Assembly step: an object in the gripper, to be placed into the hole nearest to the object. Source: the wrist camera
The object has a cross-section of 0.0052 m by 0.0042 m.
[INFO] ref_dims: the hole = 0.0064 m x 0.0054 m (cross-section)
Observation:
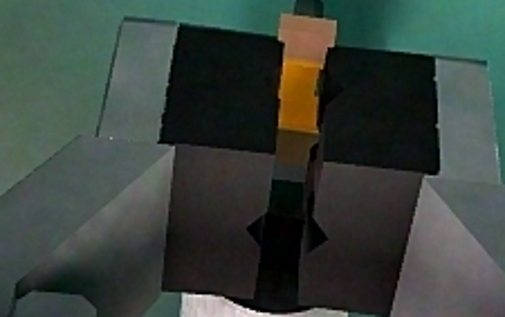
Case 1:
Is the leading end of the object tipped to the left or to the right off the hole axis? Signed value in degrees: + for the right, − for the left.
0
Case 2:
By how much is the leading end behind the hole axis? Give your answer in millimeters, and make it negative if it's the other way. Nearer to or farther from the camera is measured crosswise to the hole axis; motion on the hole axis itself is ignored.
4
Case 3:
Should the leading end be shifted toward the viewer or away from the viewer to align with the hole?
toward
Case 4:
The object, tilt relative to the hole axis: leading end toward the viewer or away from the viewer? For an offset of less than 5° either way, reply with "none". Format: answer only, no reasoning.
none
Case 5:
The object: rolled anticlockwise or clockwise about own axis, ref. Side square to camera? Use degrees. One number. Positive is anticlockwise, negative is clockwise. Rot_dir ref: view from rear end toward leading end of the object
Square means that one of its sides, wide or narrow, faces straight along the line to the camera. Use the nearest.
3
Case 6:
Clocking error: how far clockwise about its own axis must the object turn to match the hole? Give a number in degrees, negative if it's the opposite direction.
2
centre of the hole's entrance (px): [274, 242]
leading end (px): [285, 163]
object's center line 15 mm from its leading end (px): [304, 49]
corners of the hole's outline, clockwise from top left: [245, 215], [310, 225], [305, 270], [237, 260]
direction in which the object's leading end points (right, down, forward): [-0.12, 0.76, 0.63]
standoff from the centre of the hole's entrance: 7 mm
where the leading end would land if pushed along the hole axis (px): [278, 208]
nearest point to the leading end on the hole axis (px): [282, 196]
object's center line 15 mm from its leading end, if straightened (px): [304, 50]
